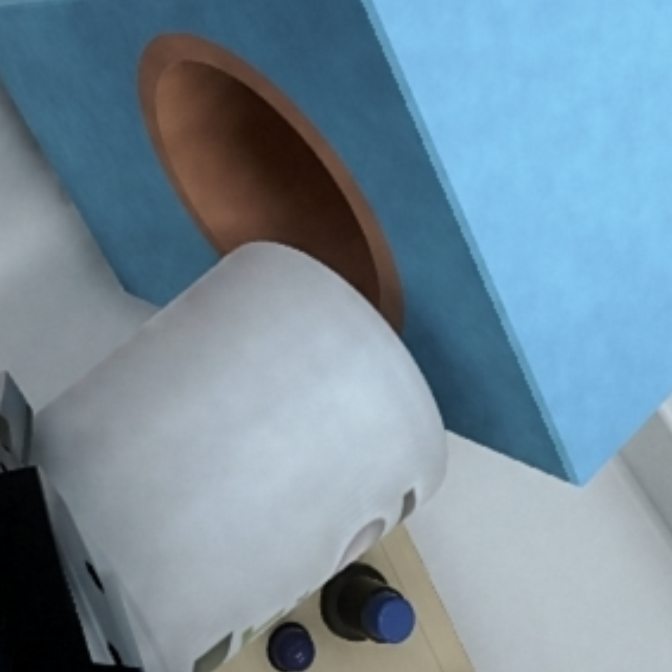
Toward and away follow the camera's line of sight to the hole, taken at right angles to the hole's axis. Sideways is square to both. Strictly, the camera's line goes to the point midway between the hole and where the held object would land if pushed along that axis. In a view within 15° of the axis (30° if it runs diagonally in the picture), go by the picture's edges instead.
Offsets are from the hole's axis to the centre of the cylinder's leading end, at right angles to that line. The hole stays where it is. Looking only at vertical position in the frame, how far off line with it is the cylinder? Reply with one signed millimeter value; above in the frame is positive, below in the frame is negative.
-26 mm
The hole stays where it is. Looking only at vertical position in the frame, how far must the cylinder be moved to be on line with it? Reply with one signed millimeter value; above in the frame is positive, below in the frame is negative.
+26 mm
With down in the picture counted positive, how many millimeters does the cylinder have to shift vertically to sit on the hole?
-26 mm
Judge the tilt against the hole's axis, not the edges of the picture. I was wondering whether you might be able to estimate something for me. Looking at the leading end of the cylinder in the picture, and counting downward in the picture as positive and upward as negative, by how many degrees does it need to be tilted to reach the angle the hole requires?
-2°
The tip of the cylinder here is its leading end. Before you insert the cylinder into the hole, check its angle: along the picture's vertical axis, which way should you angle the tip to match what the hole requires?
Up
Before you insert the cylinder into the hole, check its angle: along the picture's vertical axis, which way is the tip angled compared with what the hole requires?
Down
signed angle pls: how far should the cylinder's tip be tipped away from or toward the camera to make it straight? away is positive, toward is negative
-7°
